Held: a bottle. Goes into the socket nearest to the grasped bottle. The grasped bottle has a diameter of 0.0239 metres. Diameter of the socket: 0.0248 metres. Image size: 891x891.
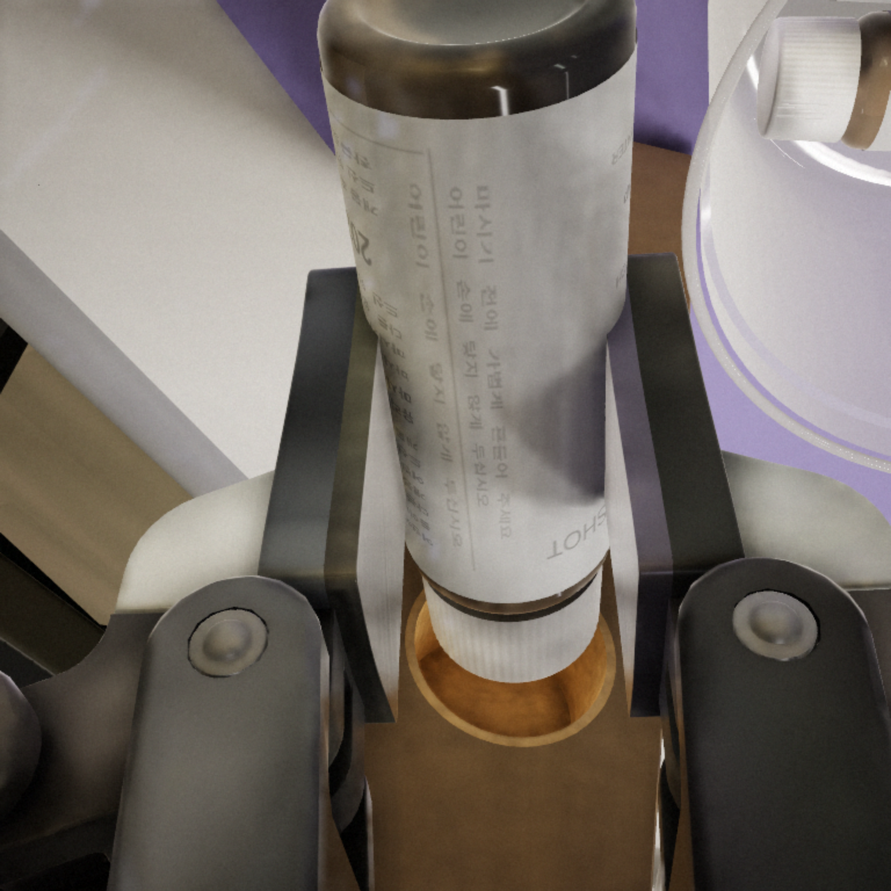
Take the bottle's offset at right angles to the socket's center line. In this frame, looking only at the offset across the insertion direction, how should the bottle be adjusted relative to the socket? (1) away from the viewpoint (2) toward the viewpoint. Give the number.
2
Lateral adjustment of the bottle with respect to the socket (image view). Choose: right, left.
Right
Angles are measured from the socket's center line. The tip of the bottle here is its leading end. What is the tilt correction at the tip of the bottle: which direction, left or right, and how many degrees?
Left, 13°
